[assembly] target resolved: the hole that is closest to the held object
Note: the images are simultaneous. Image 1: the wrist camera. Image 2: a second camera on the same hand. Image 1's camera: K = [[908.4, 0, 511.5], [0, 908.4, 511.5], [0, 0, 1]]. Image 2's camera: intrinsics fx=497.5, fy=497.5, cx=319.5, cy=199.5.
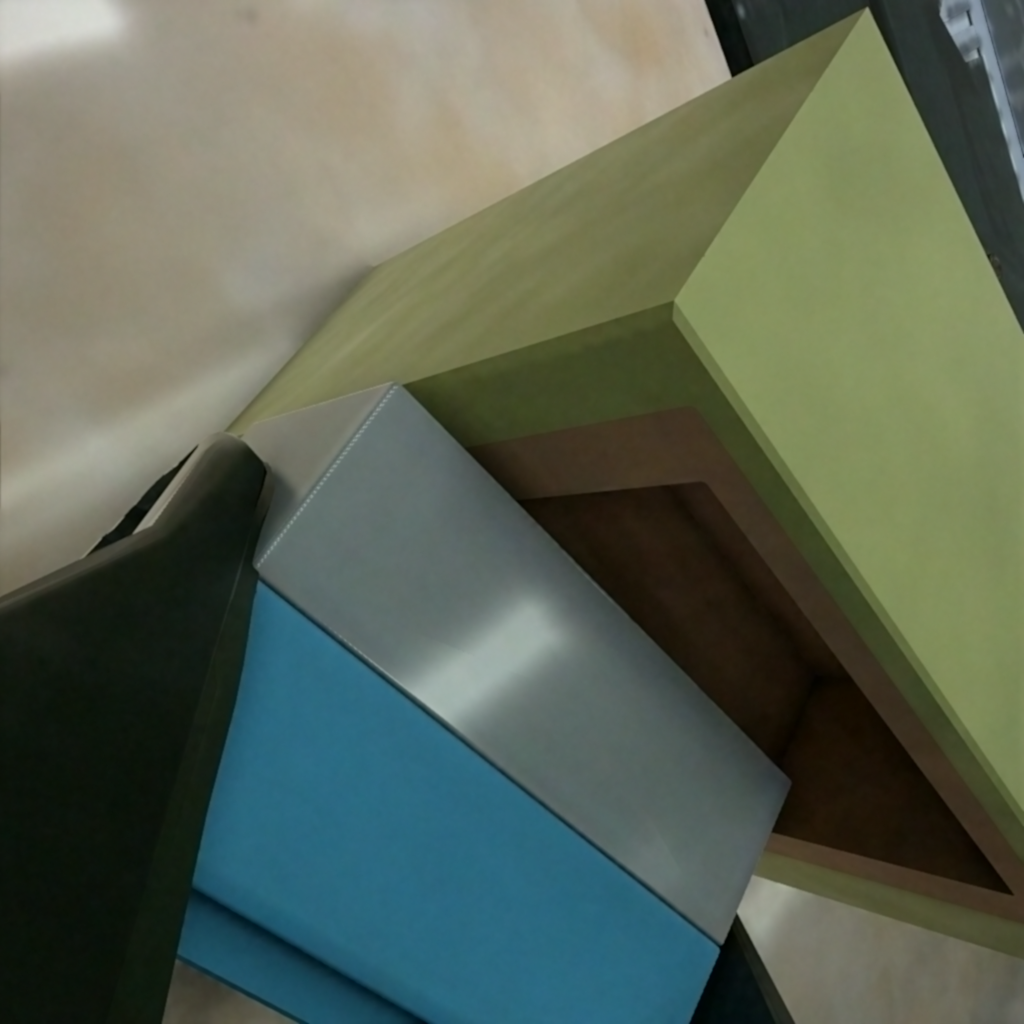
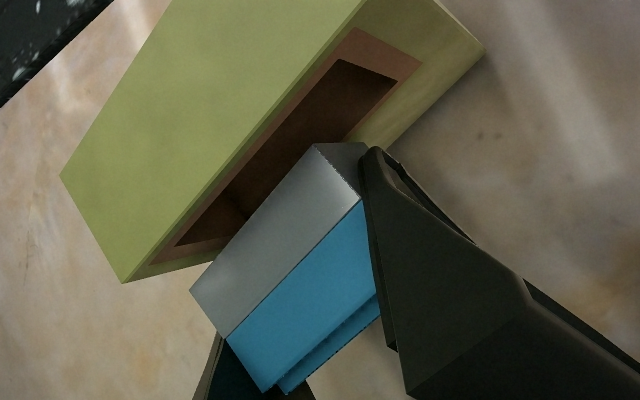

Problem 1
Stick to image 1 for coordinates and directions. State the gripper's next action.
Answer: Tilt the held object's back end 4 degrees toward the camera, pivoting on its leading end. Move the held object 25 mm right and 3 mm away from the camera. Then push it straight in.
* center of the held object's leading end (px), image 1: (527, 603)
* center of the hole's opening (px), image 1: (735, 703)
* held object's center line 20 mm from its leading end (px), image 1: (428, 765)
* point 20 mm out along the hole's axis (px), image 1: (656, 872)
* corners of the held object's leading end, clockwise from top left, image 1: (253, 421), (397, 378), (794, 782), (601, 733)
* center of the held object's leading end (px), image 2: (275, 215)
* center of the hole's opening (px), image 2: (286, 163)
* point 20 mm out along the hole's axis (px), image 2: (330, 221)
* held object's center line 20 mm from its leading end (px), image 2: (316, 265)
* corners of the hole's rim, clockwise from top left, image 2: (338, 58), (398, 80), (253, 231), (173, 247)
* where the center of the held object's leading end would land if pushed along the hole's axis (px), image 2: (270, 207)
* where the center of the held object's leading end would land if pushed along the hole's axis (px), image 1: (541, 581)
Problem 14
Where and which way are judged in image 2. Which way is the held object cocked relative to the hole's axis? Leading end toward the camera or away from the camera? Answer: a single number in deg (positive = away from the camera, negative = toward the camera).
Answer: -1
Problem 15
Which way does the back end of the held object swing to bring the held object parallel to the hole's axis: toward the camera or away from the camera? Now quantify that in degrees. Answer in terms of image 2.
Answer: 1 degree toward
